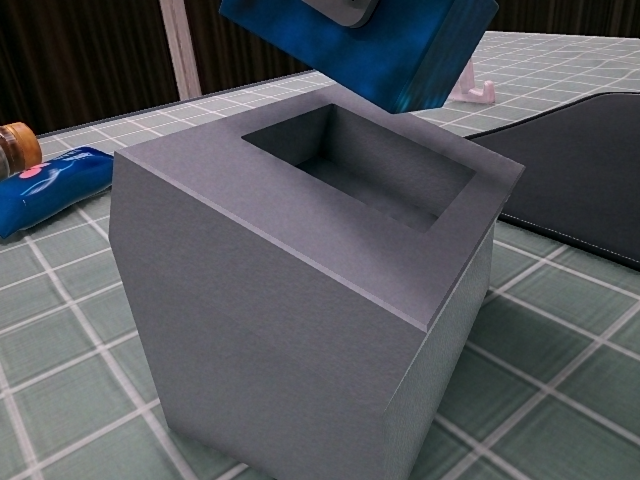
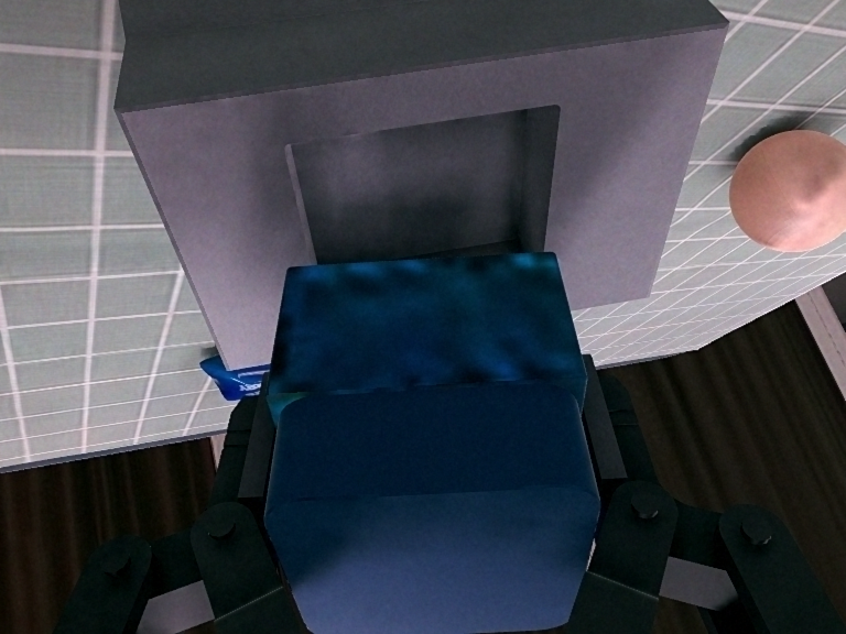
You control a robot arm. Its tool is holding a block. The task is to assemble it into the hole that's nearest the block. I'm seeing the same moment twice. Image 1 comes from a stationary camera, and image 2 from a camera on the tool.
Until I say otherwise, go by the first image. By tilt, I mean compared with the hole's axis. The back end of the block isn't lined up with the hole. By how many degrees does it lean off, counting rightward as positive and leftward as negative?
+8°
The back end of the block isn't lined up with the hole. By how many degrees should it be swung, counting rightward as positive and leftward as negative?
-8°
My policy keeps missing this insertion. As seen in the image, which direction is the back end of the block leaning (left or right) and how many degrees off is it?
Right, 8 degrees
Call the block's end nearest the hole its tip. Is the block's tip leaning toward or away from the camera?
It's leaning toward the camera.
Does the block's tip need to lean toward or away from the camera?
It needs to lean away from the camera.
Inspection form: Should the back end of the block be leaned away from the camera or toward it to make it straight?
The back end should be leaned 6° toward the camera.
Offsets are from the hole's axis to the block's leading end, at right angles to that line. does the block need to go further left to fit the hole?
no
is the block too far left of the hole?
yes
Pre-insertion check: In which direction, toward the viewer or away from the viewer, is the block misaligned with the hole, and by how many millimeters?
Away from the viewer, 12.9 mm
